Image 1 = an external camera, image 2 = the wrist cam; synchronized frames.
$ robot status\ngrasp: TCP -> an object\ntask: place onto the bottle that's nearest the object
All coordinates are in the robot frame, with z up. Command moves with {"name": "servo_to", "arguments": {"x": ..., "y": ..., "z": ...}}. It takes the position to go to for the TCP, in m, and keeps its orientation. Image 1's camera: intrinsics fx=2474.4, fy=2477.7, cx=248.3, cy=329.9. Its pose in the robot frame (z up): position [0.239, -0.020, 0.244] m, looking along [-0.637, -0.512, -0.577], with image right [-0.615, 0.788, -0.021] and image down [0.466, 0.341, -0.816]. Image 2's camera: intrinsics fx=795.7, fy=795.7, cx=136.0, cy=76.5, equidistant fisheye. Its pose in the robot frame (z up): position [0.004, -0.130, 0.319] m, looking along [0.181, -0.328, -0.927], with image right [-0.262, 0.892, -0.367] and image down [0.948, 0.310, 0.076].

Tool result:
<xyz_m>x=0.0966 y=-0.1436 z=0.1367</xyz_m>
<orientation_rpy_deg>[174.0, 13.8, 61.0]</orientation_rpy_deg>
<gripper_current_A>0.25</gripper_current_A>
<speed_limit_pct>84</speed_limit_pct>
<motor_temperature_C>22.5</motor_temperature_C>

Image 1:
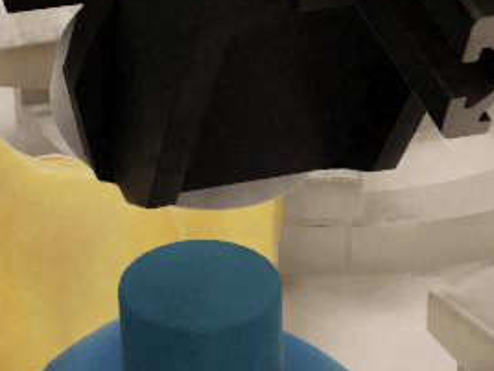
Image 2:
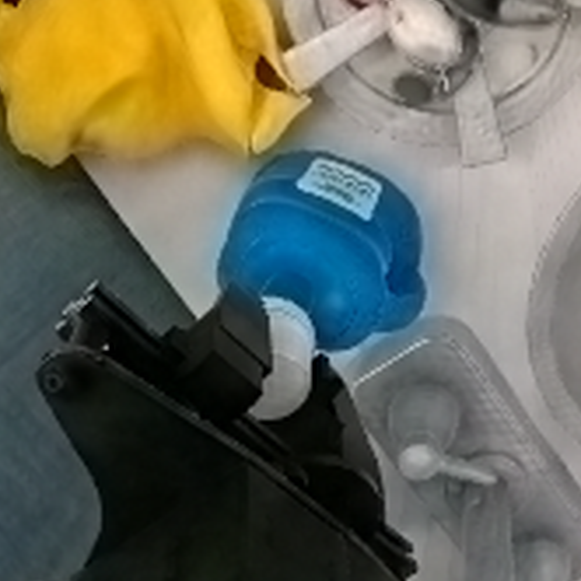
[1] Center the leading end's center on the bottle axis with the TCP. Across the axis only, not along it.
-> {"name": "servo_to", "arguments": {"x": 0.0957, "y": -0.1437, "z": 0.1367}}
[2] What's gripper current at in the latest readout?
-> 0.25 A
